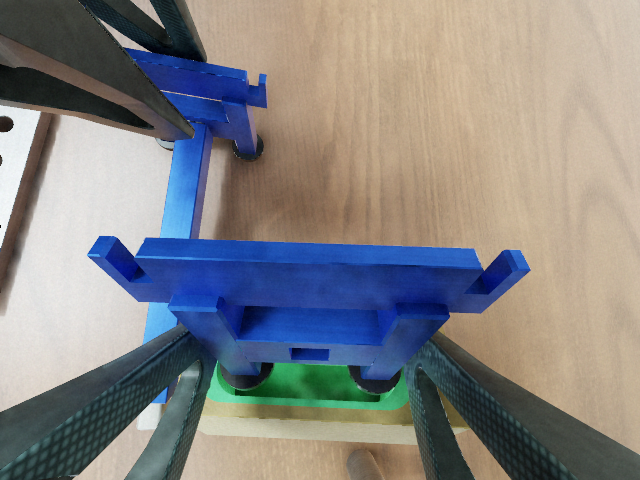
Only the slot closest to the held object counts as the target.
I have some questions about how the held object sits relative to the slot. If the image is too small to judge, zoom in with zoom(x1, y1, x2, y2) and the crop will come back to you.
zoom(110, 100, 490, 480)
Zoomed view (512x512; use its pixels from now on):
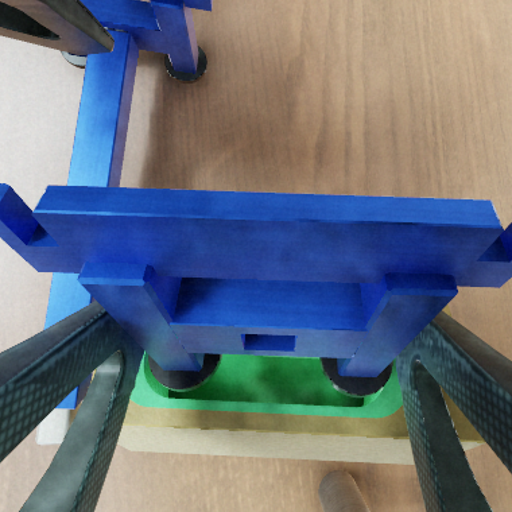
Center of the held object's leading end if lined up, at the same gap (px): (265, 354)
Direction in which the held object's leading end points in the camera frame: [-0.02, 0.62, 0.78]
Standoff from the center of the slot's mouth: 4.0 mm
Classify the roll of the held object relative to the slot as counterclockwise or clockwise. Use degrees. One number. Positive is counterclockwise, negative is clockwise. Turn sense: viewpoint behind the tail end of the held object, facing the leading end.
+1
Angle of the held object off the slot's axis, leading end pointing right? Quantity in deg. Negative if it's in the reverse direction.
0
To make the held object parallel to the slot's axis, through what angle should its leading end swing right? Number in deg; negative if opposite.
0
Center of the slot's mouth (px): (265, 358)
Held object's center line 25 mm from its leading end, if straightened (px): (271, 323)
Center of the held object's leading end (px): (271, 355)
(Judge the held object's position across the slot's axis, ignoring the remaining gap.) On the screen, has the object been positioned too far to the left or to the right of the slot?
It has been positioned too far to the right.
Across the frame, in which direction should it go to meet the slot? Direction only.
left
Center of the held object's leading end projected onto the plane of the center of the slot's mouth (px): (270, 359)
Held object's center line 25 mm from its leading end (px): (270, 329)
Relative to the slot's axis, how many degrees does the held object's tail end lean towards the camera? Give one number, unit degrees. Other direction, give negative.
+3
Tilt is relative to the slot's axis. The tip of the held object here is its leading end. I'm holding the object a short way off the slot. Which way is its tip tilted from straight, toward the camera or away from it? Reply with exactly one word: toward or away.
away
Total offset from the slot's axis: 1.8 mm
